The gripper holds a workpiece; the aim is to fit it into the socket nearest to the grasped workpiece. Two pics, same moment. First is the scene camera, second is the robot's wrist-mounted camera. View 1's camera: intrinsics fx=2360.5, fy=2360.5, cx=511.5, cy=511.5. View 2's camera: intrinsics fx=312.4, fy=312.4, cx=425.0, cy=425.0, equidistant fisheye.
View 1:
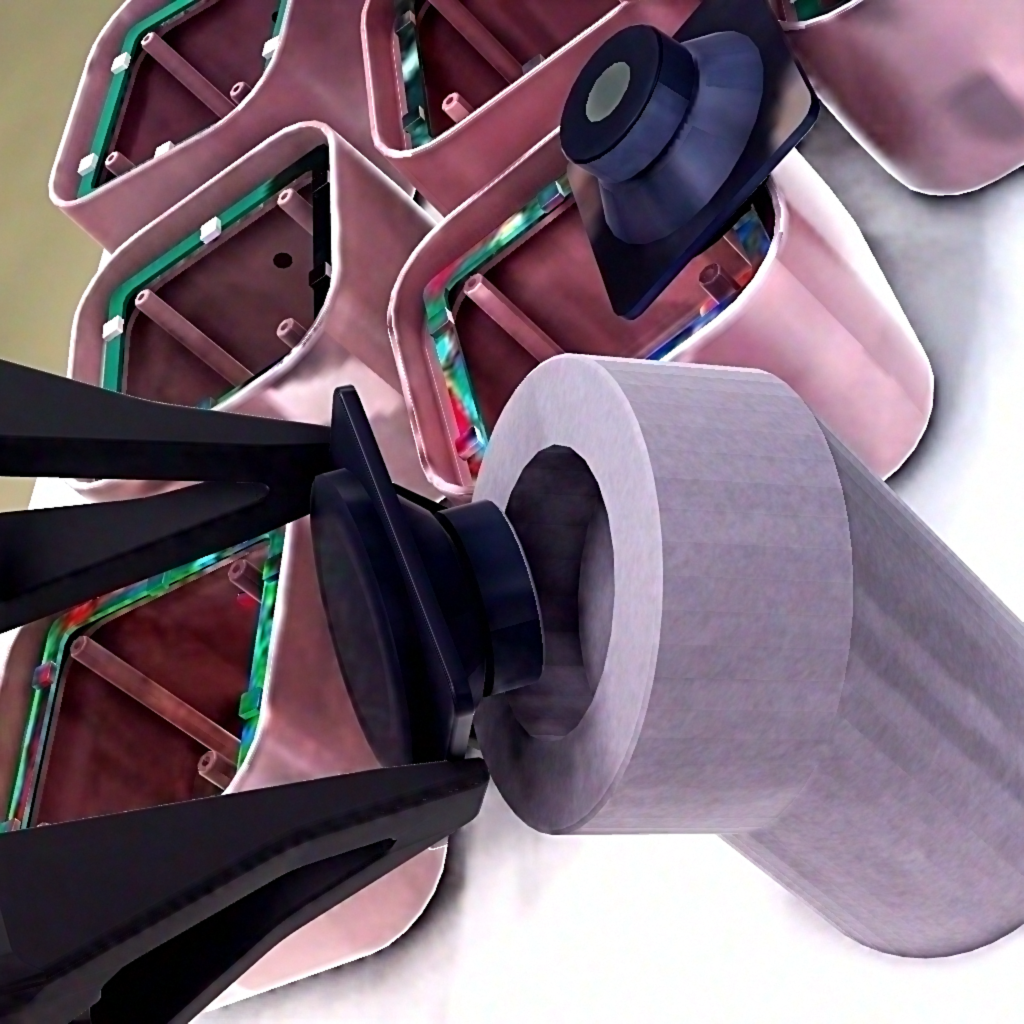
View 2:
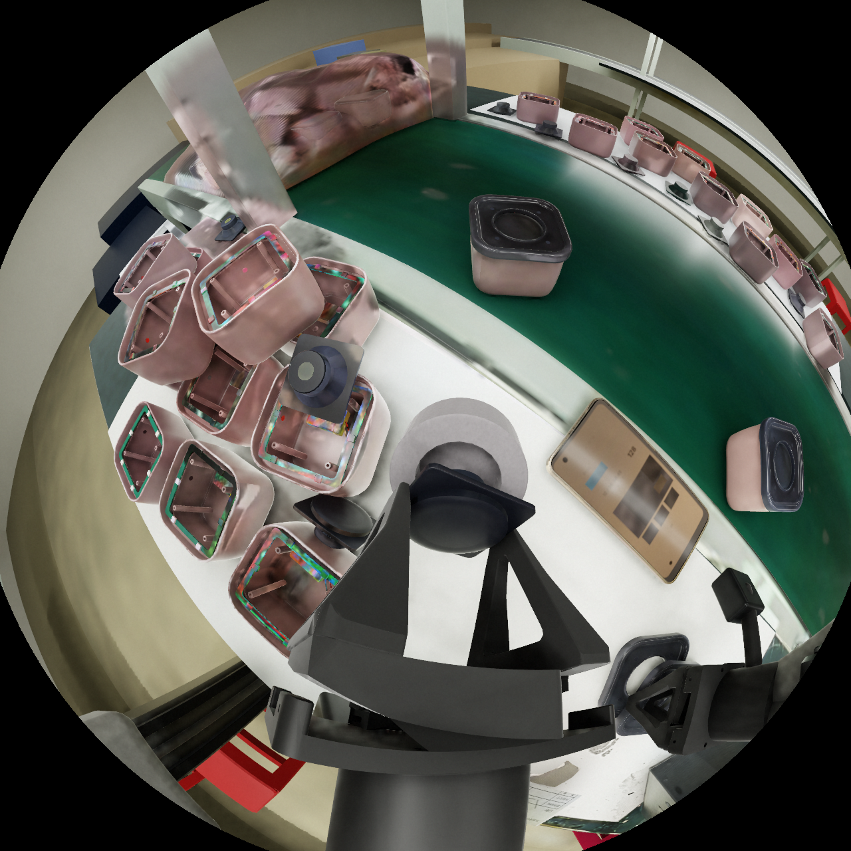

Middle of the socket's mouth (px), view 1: [549, 592]
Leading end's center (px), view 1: [512, 590]
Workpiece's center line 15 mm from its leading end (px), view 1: [416, 616]
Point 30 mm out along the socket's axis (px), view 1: [357, 585]
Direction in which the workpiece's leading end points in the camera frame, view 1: [0.94, -0.25, 0.25]
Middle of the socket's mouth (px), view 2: [458, 481]
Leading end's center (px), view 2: [456, 487]
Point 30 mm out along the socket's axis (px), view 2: [454, 517]
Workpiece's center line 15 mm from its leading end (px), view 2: [455, 512]
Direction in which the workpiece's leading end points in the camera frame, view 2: [0.11, -0.62, 0.77]
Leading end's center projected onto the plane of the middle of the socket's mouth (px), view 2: [457, 481]
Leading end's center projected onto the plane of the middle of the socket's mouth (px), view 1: [548, 591]

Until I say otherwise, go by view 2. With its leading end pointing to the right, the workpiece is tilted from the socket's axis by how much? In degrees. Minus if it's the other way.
-2

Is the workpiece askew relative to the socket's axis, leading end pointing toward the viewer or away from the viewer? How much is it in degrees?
Toward, 19°
